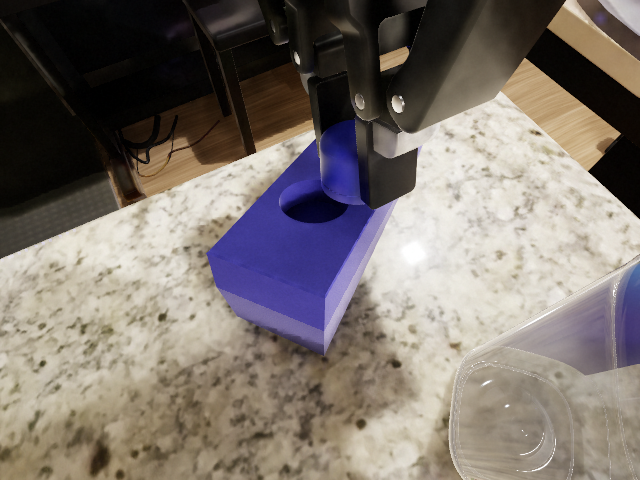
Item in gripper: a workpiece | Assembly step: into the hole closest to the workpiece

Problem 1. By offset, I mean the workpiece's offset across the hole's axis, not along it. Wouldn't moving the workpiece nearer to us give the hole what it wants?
No

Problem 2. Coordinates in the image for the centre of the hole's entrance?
[314, 200]

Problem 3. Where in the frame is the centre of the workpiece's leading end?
[357, 182]

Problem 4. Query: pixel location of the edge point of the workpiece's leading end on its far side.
[356, 162]

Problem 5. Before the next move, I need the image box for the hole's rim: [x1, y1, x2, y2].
[279, 179, 348, 223]

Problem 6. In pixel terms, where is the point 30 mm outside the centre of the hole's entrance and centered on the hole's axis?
[313, 140]

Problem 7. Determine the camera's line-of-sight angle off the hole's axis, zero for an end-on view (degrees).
52°

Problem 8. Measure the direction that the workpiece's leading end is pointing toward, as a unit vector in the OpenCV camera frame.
[0.06, 0.71, 0.70]

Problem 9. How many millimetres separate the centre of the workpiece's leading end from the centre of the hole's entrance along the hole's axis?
12.6 mm

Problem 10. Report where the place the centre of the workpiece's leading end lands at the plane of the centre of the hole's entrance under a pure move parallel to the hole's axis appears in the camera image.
[355, 205]

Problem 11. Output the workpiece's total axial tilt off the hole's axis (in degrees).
4°
